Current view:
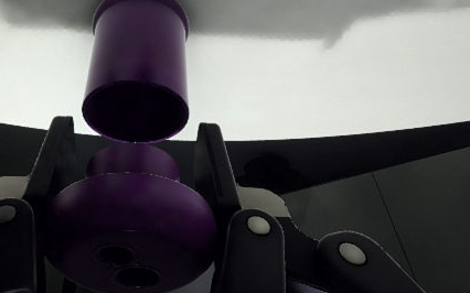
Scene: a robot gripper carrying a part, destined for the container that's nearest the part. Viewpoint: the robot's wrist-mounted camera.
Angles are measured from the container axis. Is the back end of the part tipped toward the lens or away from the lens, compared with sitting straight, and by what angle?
Toward the lens, 13°
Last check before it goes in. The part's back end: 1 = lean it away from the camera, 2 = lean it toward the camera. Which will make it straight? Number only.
1
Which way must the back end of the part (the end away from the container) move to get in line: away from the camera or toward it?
Away from the camera
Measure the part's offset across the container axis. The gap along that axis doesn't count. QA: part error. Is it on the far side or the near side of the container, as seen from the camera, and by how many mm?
Near side, 12.4 mm
